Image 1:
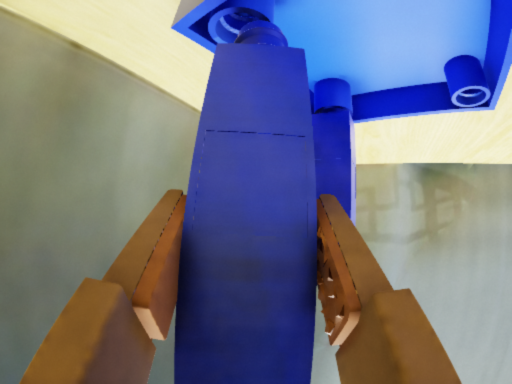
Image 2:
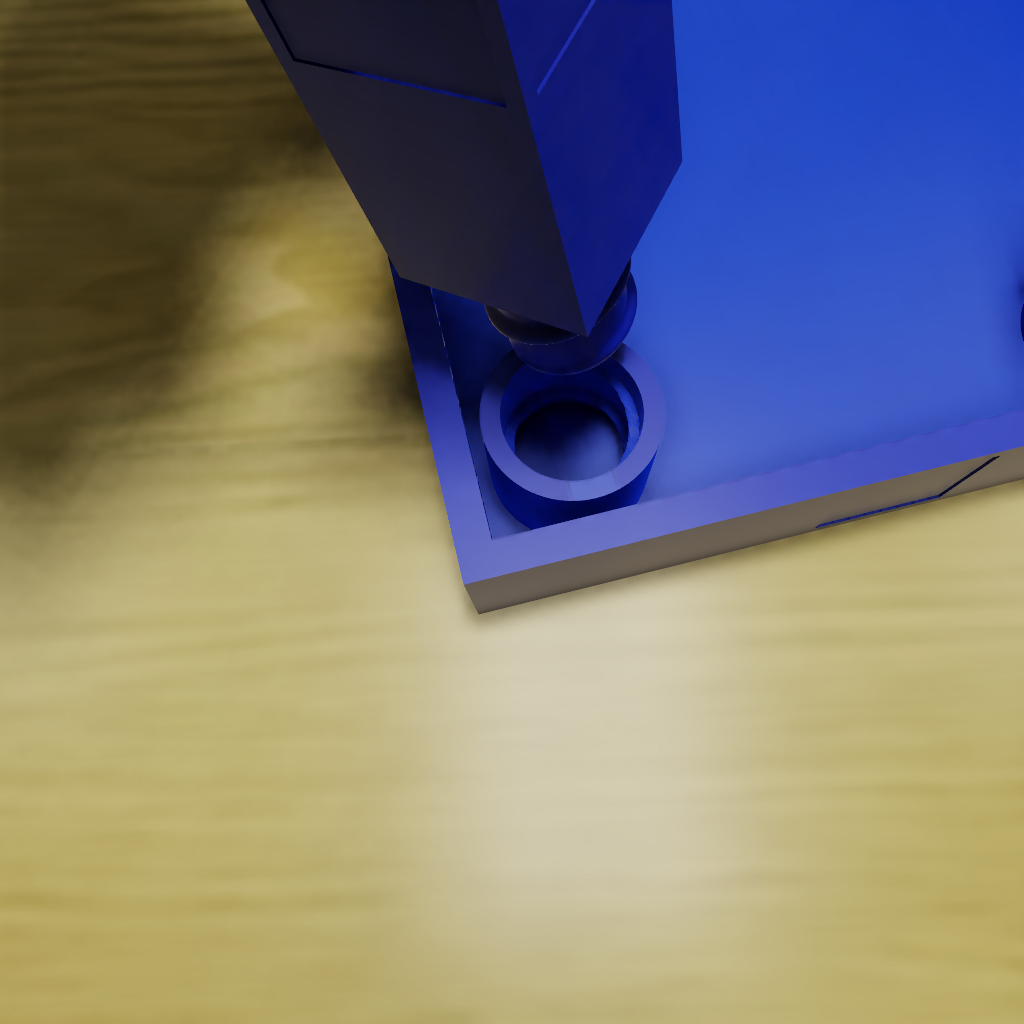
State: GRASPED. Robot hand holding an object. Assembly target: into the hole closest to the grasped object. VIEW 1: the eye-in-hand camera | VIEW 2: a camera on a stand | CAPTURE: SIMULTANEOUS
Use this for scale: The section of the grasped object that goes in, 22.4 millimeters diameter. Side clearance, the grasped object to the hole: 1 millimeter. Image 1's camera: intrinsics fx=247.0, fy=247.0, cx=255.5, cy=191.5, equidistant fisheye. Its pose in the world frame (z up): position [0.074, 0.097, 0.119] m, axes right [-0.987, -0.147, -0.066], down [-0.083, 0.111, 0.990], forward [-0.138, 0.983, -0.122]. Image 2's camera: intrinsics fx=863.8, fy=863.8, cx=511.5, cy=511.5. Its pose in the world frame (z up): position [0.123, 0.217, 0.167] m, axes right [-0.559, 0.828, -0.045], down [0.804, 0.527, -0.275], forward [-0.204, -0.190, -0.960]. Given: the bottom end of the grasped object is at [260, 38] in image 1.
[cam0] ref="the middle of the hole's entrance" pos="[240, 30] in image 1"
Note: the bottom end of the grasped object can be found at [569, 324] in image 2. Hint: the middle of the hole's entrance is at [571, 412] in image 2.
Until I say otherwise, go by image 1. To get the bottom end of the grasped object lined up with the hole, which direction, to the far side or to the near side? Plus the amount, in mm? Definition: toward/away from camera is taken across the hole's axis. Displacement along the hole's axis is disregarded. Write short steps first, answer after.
Image 1: leading end at [260, 38], hole at [240, 30]
Image 2: leading end at [569, 324], hole at [571, 412]
Let g be the gap along the axis, d the offset away from image 1's camera, and s the offset to the right in image 1
s ≈ 9.7 mm
In image 1 it looks 2.4 mm out along the axis: 0.72 g + 0.69 d - 0.04 s = 2.4
In image 2 it looks -1.1 mm across the axis (right is positive): 0.89 d + 0.45 s = -1.1
Solving: g = 9.8 mm, d = -6.1 mm
Answer: 6.1 mm to the far side
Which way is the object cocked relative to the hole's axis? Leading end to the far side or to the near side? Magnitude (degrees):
12 deg to the far side
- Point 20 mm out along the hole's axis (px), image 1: [236, 61]
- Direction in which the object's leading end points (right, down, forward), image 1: [0.05, -0.94, 0.33]
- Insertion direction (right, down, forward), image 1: [0.07, -0.99, 0.12]
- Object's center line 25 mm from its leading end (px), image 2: [539, 221]
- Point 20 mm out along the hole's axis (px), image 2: [574, 360]
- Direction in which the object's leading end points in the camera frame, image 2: [0.23, 0.37, 0.90]
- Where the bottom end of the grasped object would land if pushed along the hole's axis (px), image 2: [568, 351]
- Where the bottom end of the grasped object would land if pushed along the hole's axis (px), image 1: [261, 23]
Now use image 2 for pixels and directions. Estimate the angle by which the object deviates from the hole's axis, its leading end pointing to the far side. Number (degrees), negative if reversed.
-6
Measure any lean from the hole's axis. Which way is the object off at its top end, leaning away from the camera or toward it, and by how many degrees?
Away from the camera, 6°
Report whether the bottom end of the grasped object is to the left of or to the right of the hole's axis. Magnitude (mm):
1.0 mm left
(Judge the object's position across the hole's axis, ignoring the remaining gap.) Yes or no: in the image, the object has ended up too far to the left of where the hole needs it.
Yes
